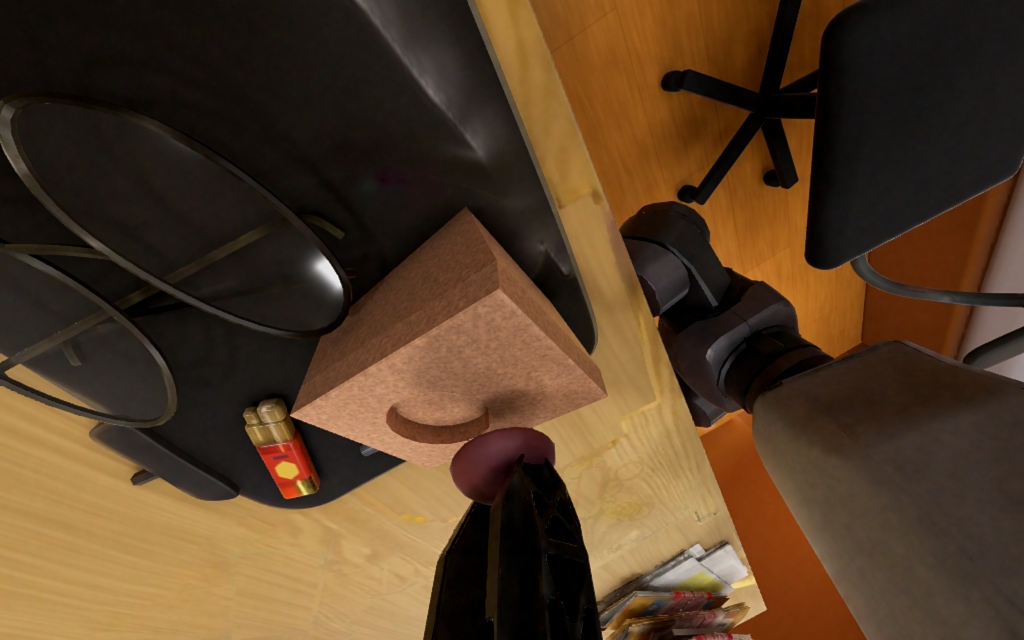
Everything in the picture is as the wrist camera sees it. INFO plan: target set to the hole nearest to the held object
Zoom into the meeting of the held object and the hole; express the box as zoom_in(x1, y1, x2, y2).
zoom_in(310, 240, 710, 640)
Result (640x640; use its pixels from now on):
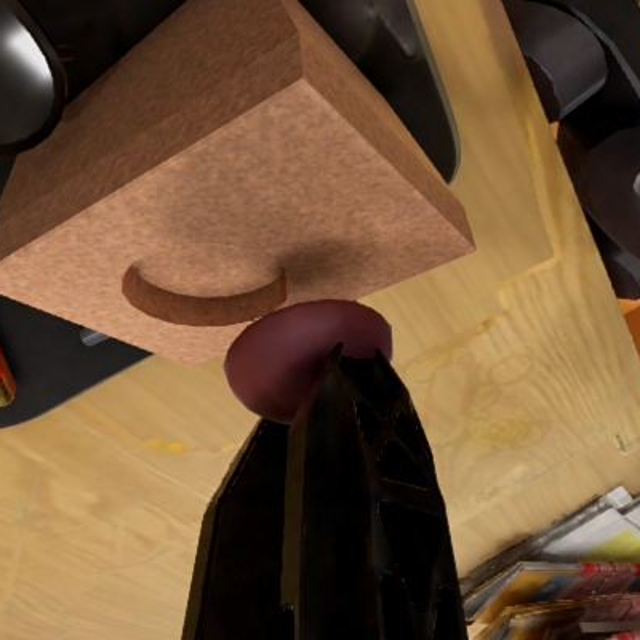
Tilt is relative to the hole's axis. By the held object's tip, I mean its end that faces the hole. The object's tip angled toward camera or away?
away
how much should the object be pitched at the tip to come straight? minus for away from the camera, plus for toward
+5°
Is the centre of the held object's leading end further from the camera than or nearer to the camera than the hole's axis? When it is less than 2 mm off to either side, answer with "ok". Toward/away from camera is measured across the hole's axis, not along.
Nearer
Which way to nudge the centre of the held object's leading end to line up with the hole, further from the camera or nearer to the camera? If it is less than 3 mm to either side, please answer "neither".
Further
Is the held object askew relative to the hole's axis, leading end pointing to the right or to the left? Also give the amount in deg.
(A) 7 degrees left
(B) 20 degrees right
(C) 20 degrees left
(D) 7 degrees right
A
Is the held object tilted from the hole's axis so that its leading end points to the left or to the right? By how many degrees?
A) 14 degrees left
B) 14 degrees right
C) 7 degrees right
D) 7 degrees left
D
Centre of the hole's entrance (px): [208, 289]
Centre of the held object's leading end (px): [308, 343]
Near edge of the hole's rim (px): [203, 242]
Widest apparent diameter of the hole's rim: 170 px
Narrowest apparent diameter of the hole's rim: 84 px
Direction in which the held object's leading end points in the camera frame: [-0.20, -0.65, 0.73]
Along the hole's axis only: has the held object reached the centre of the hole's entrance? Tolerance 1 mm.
No
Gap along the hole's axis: 20.0 mm
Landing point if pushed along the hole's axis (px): [303, 268]
